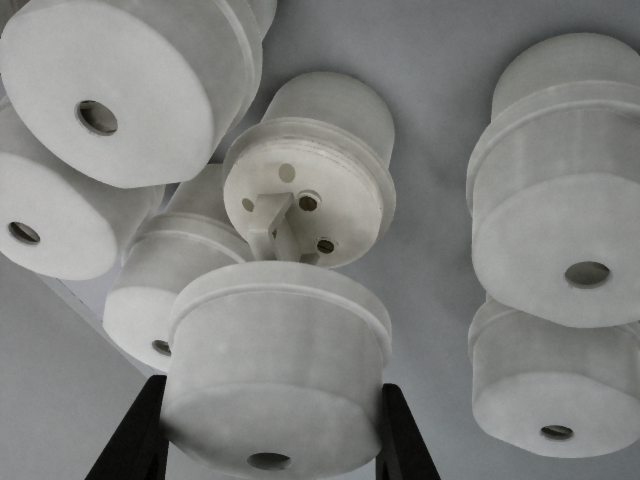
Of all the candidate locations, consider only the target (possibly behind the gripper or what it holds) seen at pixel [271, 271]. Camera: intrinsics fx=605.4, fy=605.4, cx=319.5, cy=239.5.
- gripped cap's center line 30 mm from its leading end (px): [270, 455]
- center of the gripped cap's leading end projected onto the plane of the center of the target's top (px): [296, 282]
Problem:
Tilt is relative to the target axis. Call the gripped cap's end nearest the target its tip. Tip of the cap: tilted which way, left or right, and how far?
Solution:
11° to the left
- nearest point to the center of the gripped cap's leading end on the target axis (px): [255, 317]
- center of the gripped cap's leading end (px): [281, 328]
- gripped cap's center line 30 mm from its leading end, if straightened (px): [242, 450]
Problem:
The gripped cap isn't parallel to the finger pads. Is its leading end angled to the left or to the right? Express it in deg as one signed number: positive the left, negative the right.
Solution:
-1
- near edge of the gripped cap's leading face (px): [306, 262]
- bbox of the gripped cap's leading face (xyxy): [171, 259, 391, 381]
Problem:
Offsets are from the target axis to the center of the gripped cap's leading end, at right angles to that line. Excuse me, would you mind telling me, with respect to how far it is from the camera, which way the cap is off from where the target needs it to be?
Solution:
Too far from the camera
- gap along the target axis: 14.2 mm
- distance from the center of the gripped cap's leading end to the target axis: 6.7 mm
